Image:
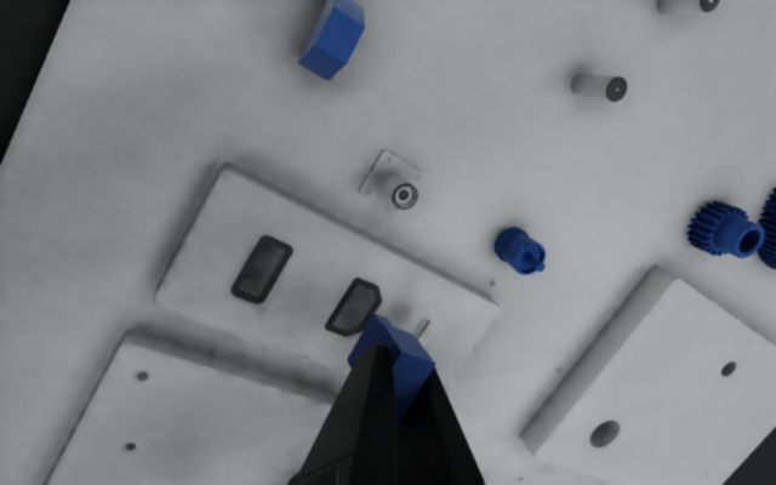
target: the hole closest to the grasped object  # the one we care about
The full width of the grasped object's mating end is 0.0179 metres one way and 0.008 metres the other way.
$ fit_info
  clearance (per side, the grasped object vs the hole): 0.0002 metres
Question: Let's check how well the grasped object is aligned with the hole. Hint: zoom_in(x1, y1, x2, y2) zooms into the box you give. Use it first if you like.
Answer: zoom_in(250, 240, 450, 440)
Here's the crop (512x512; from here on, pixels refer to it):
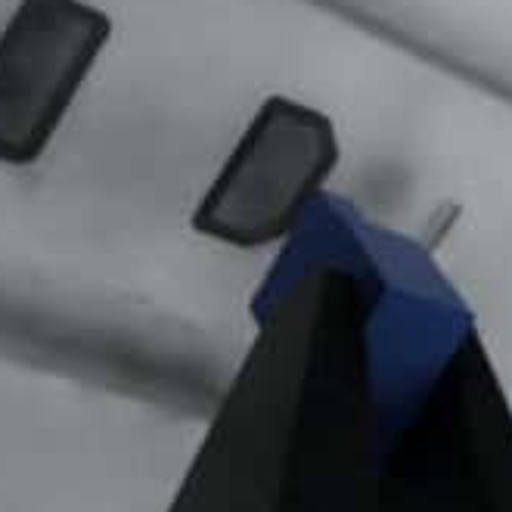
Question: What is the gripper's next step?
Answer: Swing the grasped object's rear end 4.8° to the left and 2.3° away from the viewer, pivoting on its leading end. Then guide it straight in.
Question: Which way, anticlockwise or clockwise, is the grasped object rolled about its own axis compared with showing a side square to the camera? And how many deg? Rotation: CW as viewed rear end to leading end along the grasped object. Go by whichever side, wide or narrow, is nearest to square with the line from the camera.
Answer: Anticlockwise, 33.3°
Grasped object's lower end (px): (307, 255)
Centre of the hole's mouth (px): (272, 177)
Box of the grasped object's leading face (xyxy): [249, 186, 356, 315]
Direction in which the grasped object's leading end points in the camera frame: [-0.33, -0.32, 0.89]
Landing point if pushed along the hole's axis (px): (275, 177)
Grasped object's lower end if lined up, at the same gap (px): (304, 256)
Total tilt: 5.3°
